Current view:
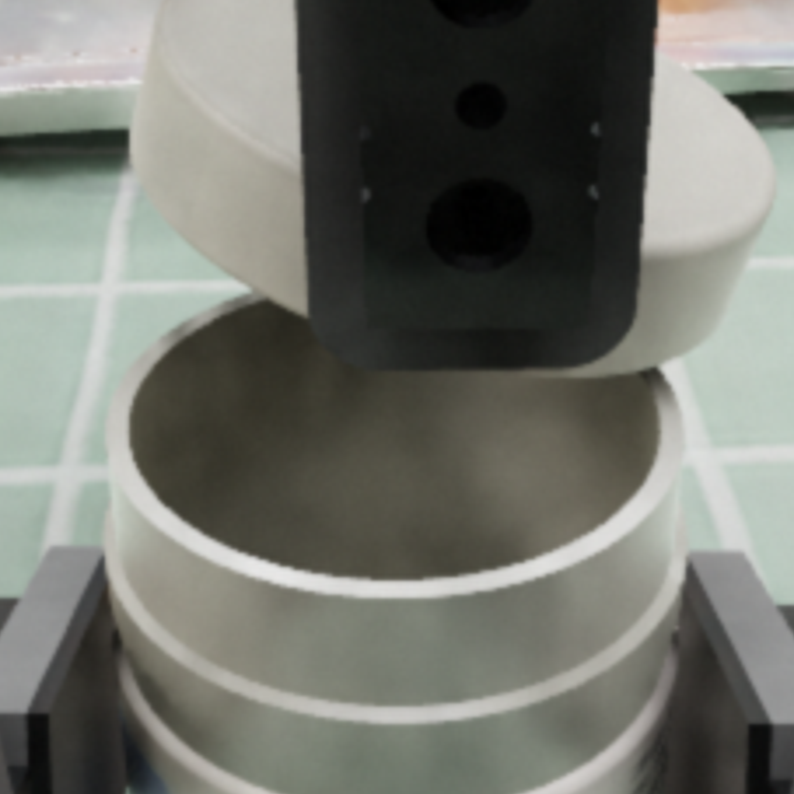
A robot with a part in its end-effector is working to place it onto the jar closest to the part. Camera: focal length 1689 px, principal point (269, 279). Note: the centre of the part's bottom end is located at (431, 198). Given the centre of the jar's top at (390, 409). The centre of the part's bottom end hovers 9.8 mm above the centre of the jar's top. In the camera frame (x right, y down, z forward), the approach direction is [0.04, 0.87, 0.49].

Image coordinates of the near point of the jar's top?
(387, 599)
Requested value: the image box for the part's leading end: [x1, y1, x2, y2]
[130, 59, 729, 378]
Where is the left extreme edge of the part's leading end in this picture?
(131, 126)
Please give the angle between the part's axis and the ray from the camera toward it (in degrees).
64°
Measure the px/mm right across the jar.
12.5
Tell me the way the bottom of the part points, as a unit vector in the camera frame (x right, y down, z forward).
[-0.22, 0.84, 0.50]
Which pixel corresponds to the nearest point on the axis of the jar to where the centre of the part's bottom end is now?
(389, 303)
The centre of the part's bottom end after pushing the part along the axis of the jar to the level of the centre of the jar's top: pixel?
(431, 296)
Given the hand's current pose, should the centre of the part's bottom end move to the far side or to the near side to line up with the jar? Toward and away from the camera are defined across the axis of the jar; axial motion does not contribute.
Near side
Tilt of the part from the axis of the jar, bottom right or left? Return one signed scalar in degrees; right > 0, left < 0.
-15
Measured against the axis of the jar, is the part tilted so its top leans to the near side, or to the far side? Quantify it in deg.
0°
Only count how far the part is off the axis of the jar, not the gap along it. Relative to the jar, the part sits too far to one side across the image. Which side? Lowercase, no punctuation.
right
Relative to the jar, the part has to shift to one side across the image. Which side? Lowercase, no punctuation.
left
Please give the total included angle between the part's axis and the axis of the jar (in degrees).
15°
